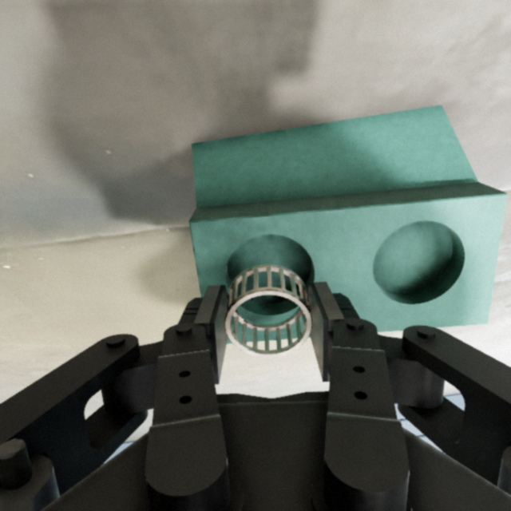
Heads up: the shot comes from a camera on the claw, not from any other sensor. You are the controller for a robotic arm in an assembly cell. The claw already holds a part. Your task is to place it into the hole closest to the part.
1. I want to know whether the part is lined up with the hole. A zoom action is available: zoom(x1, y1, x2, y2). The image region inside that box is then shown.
zoom(180, 190, 350, 360)
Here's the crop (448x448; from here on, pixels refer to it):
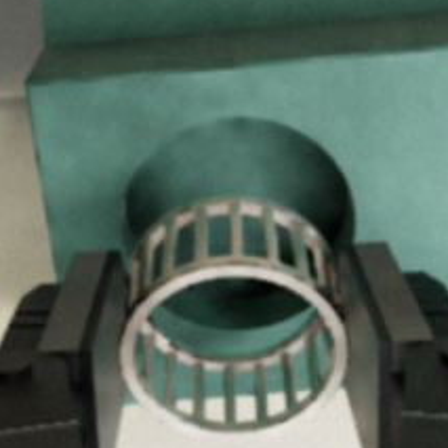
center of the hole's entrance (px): [237, 227]
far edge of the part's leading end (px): [236, 363]
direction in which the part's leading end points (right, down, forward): [0.00, -0.51, 0.86]
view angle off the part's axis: 37°
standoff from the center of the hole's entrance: 7.3 mm
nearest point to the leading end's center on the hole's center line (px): [239, 247]
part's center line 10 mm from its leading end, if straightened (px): [232, 315]
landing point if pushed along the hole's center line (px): [229, 262]

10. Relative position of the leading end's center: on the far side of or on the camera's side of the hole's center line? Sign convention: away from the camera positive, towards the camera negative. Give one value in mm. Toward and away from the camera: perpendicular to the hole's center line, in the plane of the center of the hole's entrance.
6.1

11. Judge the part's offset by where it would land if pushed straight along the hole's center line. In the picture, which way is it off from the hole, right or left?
left

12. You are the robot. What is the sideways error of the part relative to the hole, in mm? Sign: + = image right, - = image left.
-1.6 mm

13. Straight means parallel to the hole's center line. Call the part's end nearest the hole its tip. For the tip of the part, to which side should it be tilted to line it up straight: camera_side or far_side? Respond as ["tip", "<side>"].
["tip", "far_side"]

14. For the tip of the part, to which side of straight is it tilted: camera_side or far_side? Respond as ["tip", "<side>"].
["tip", "camera_side"]
